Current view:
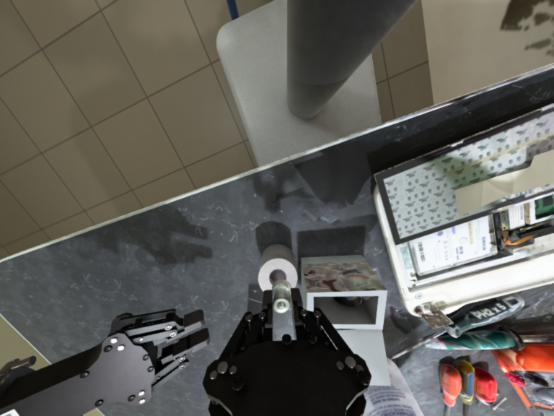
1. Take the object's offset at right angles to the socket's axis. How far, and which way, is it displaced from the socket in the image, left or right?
2.6 mm right

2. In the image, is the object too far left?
No

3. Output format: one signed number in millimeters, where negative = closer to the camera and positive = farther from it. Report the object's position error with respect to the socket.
-2.8

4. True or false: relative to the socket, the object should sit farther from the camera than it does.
True

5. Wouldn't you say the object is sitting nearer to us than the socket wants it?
Yes

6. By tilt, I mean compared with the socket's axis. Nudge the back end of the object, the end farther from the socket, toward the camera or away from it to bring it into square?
Toward the camera

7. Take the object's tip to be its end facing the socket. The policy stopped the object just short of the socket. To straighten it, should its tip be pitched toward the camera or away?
Its tip should be pitched away from the camera.

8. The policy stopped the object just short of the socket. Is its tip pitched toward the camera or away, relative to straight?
Its tip is pitched toward the camera.
